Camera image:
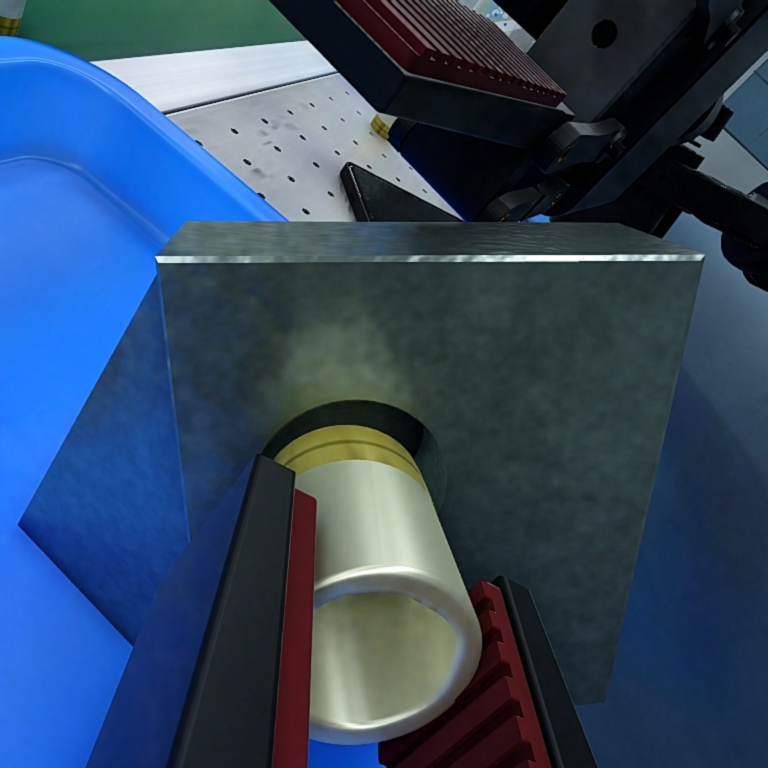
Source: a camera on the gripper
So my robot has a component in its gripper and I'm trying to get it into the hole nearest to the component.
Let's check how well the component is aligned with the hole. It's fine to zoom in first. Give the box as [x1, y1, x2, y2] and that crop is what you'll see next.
[50, 308, 510, 768]
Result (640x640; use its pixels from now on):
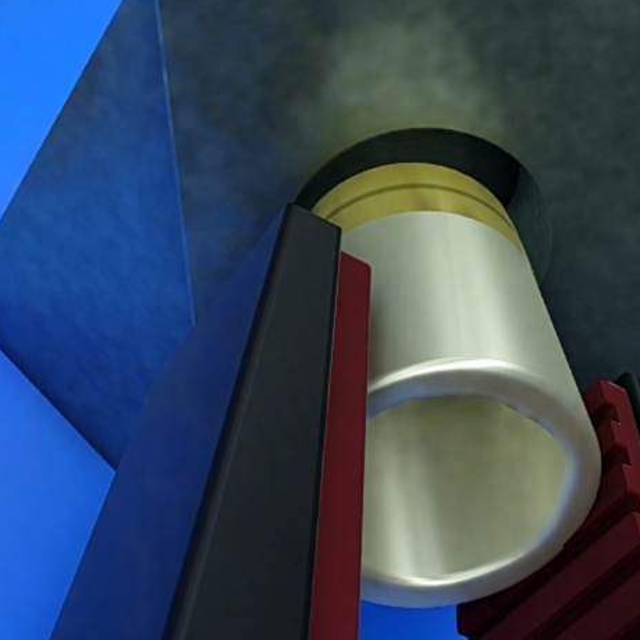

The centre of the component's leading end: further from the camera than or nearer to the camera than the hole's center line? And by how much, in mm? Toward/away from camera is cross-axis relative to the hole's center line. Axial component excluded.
further, 0.5 mm

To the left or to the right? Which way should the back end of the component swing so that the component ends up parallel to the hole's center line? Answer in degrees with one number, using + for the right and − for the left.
-1

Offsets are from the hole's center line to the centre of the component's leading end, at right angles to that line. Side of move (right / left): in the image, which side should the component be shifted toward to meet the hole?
Right

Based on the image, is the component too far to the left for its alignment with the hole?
Yes

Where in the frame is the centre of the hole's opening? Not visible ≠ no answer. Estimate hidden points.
[419, 250]

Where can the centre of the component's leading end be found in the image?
[406, 263]

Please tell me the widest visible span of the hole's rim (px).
273 px

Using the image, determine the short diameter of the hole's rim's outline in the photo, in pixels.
230 px

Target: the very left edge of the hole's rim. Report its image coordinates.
[283, 272]

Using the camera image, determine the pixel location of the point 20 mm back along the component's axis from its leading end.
[428, 399]

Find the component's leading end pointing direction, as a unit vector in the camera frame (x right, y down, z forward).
[-0.15, -0.39, 0.91]

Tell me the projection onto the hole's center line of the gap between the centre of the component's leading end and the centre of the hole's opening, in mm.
1.1 mm

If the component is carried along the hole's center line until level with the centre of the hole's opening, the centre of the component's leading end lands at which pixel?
[405, 257]

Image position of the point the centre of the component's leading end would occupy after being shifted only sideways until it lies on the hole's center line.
[420, 256]
